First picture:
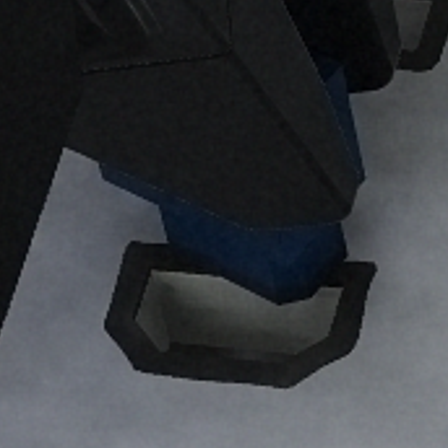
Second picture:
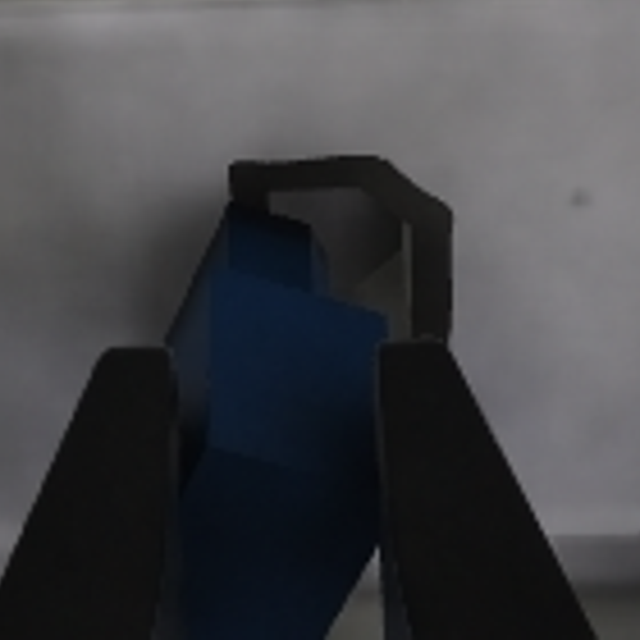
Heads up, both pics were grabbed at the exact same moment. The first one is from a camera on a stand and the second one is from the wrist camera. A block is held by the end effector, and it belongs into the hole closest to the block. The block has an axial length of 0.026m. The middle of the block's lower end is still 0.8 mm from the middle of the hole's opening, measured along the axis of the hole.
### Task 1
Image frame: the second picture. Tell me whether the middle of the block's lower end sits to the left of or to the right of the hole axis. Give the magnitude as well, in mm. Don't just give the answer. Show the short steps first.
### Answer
Leading end at (241, 304), hole at (341, 293)
Gap along the axis ≈ 0.8 mm
Pushed straight in, it lands at (241, 296)
Its miss has a component of 100.0 px left
Scale that way ≈ 14.17 px/mm
Offset = 100.0 / 14.17 = 7.1 mm
Answer: 7.1 mm left
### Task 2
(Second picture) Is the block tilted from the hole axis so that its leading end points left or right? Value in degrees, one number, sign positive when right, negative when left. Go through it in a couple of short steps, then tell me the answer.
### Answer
Leading end at (241, 304)
20 mm back along its center line: (242, 518)
If it were straight, that would be at (239, 519)
The difference has a component of 2.8 px right
At about 16.24 px/mm, that's 2.8 / 16.24 = 0.2 mm
Its back end leans asin(0.2 / 20) = 1° that way, so its leading end points left
Answer: -1
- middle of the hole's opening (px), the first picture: (233, 314)
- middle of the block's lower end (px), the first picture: (250, 249)
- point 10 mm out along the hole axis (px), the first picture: (216, 244)
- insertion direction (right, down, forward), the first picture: [0.11, 0.66, 0.75]
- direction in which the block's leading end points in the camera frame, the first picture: [0.11, 0.65, 0.75]
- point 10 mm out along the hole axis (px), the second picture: (346, 392)
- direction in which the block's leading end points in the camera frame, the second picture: [-0.01, -0.52, 0.86]
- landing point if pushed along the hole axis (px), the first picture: (251, 254)
